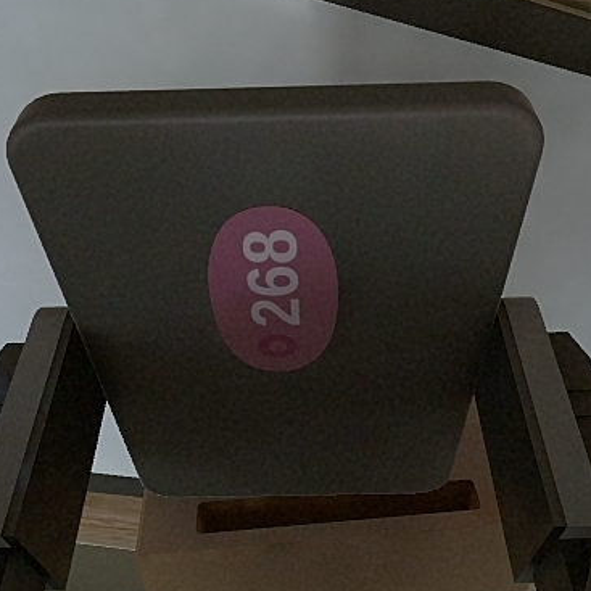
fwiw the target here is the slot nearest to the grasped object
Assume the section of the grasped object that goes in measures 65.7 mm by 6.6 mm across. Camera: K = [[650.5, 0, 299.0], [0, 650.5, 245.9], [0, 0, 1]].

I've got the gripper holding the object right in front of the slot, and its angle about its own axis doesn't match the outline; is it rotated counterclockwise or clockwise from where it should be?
It's rotated 4° clockwise from where it should be.
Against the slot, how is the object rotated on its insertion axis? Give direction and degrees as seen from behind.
Clockwise 4°
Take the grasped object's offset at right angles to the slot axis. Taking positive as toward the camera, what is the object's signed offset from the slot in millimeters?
+3.6 mm
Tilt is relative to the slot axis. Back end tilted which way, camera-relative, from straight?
Toward the camera.
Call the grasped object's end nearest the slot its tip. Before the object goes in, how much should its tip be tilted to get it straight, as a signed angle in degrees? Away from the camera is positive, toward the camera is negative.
-9°
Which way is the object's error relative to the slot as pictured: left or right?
Left
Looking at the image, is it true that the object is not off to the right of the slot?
Yes
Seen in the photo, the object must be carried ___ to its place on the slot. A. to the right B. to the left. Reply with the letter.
A
